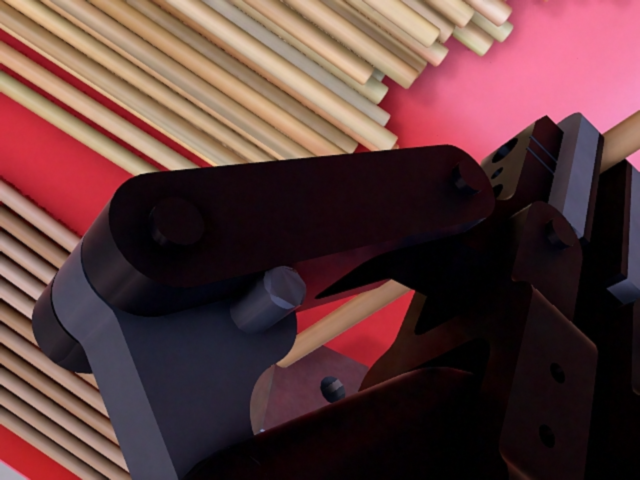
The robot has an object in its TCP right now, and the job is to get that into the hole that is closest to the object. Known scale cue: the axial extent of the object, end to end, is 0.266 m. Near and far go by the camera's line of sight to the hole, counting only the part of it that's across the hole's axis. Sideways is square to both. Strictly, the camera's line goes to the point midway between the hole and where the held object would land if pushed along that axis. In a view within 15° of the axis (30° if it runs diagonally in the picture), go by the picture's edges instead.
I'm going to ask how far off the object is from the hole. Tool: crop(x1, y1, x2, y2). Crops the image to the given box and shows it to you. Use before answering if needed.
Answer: crop(160, 250, 380, 470)
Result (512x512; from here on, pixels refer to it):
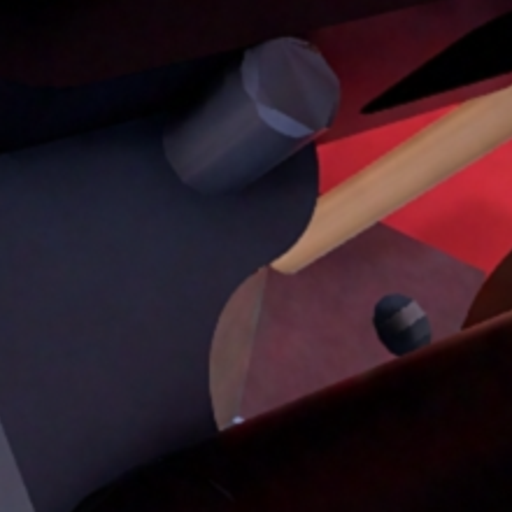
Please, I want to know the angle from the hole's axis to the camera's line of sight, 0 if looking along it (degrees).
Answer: 41 degrees
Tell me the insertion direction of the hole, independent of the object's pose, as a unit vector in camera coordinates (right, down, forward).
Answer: [-0.53, 0.53, 0.66]
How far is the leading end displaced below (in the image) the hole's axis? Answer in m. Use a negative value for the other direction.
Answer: -0.0185
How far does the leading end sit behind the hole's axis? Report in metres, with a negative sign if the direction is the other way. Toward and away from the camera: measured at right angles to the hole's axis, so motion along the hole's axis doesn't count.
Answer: -0.0120
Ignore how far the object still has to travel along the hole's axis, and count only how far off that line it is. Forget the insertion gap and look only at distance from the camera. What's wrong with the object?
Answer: Too close to the camera.
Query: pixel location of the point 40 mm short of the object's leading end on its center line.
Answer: (456, 140)
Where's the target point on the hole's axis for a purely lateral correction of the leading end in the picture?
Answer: (412, 319)
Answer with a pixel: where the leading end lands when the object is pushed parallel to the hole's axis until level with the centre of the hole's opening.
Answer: (272, 259)
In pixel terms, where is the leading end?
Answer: (281, 251)
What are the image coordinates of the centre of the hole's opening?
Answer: (402, 326)
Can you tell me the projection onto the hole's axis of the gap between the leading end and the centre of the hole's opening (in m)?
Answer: 0.0025 m
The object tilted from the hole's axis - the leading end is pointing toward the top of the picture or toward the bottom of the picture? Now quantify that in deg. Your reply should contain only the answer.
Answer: Up, 5 degrees
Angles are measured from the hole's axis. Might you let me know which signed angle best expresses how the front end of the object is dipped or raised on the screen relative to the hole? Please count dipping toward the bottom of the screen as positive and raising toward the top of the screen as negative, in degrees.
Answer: -5°
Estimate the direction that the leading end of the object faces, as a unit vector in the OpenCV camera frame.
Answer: [-0.57, 0.46, 0.68]
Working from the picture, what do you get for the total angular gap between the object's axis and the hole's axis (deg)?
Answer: 5 degrees
